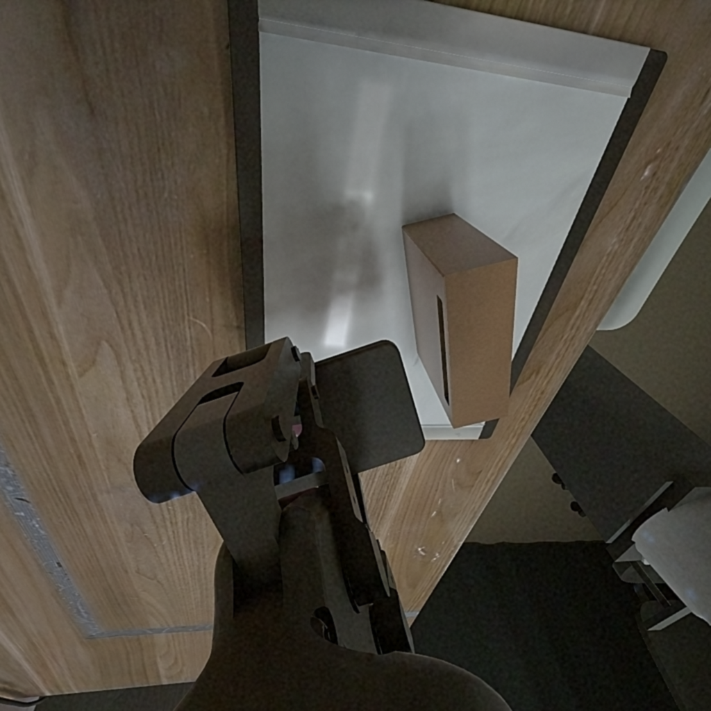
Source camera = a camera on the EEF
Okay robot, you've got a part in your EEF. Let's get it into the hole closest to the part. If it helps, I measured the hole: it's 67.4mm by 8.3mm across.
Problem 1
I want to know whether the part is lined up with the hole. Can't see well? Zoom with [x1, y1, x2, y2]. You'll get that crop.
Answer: [260, 240, 560, 540]
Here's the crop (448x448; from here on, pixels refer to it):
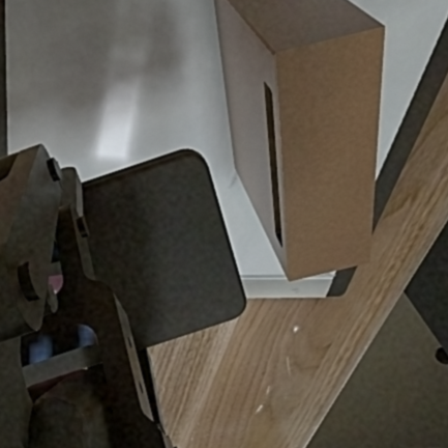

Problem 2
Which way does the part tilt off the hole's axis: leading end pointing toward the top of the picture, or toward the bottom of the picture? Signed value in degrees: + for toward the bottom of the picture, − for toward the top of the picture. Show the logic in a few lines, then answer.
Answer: Leading end at x=227, y=232
30 mm back along its center line: x=141, y=261
If it were straight, that would be at x=139, y=253
The difference has a component of 8.3 px toward the bottom of the picture
At about 3.05 px/mm, that's 8.3 / 3.05 = 2.7 mm
Its rear end leans asin(2.7 / 30) = 5° that way, so its leading end points toward the top of the picture
=> -5

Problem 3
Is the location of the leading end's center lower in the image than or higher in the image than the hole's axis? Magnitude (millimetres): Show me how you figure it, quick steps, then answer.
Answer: Leading end at x=227, y=232, hole at x=274, y=172
Gap along the axis ≈ 21.5 mm
Pushed straight in, it lands at x=290, y=217
Its miss has a component of 48.1 px toward the bottom of the picture
Scale that way ≈ 2.98 px/mm
Offset = 48.1 / 2.98 = 16.1 mm
=> Lower, 16.1 mm

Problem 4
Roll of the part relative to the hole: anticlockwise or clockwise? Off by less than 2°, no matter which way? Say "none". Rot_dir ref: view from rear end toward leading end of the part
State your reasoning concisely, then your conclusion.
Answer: Across its leading end, its midline runs from x=203, y=152 to x=247, y=302
Matched to the hole, that would run from x=209, y=161 to x=242, y=290
So it's rolled about 12° anticlockwise
=> Anticlockwise

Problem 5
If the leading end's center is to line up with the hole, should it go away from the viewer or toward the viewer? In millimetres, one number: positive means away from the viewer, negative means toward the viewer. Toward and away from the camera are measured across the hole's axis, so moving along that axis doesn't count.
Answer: 6.3

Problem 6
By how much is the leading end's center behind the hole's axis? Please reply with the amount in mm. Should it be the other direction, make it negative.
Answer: -6.3

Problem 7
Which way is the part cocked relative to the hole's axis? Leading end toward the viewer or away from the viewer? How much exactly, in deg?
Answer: Toward, 1°

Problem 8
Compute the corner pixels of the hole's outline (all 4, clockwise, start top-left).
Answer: x=263, y=79, x=272, y=91, x=282, y=249, x=275, y=234

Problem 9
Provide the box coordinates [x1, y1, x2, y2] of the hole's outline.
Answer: [263, 79, 282, 249]

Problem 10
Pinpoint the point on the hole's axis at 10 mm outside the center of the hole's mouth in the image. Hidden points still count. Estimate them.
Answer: x=245, y=178

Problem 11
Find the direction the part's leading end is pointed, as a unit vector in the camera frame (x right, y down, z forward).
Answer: [0.95, -0.32, -0.02]

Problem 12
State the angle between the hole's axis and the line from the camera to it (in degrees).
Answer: 77°
